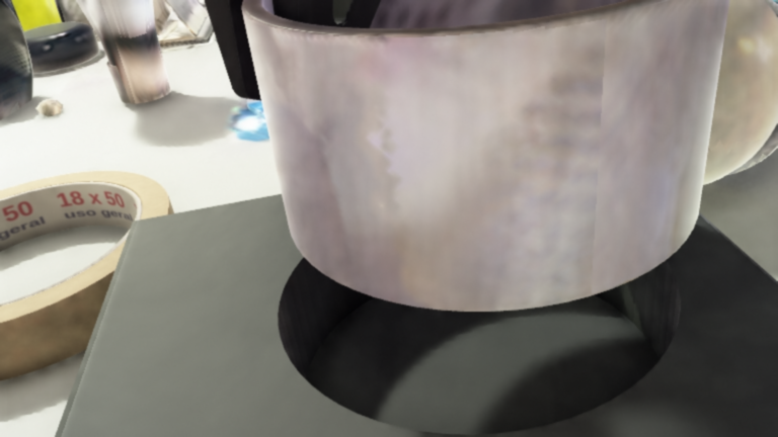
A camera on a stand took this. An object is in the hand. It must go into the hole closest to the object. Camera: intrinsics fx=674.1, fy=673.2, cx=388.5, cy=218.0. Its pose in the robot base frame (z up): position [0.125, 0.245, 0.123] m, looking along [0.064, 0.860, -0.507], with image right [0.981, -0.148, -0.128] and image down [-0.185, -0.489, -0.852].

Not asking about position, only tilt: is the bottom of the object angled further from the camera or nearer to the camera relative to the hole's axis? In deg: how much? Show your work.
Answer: Bottom at x=484, y=189
30 mm back along its center line: x=476, y=43
If it were straight, that would be at x=474, y=44
The difference has a component of 0.4 px further from the camera
At about 1.66 px/mm, that's 0.4 / 1.66 = 0.2 mm
Its tail end leans asin(0.2 / 30) = 0° that way
=> 0 deg

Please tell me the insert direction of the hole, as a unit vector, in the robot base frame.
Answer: [0.00, 0.00, -1.00]

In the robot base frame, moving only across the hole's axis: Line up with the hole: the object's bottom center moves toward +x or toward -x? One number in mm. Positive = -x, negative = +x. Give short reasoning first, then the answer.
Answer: Move to the right ≈ -4.2 mm, along [0.98, -0.22, 0.00]
Move further from the camera ≈ -6.2 mm, along [0.22, 0.98, 0.00]
x: -4.2 × 0.98 + -6.2 × 0.22 = -5.5 mm
=> 5.5

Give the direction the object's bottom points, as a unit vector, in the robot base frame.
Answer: [-0.01, -0.01, -1.00]

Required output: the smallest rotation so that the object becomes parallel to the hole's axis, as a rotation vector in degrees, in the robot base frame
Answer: [0, -1, 0]

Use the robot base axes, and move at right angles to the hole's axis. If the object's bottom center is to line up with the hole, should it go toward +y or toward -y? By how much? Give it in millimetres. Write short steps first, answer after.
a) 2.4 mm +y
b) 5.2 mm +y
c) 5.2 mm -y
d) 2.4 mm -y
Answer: Move to the right ≈ -4.2 mm, along [0.98, -0.22, 0.00]
Move further from the camera ≈ -6.2 mm, along [0.22, 0.98, 0.00]
y: -4.2 × -0.22 + -6.2 × 0.98 = -5.2 mm
=> c

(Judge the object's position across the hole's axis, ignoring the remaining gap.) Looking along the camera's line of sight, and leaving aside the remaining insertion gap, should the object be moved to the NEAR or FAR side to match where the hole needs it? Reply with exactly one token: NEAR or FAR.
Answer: NEAR

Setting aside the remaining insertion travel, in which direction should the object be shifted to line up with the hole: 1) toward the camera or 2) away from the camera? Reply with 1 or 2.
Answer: 1

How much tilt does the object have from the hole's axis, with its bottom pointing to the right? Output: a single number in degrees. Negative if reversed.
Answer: -1

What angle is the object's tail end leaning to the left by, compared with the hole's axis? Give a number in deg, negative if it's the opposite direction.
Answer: -1
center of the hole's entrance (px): x=470, y=281
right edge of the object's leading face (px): x=689, y=176
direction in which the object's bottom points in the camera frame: [0.11, 0.86, 0.50]

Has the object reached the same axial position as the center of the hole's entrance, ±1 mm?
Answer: no
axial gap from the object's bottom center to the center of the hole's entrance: 18.2 mm
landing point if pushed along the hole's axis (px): x=488, y=263
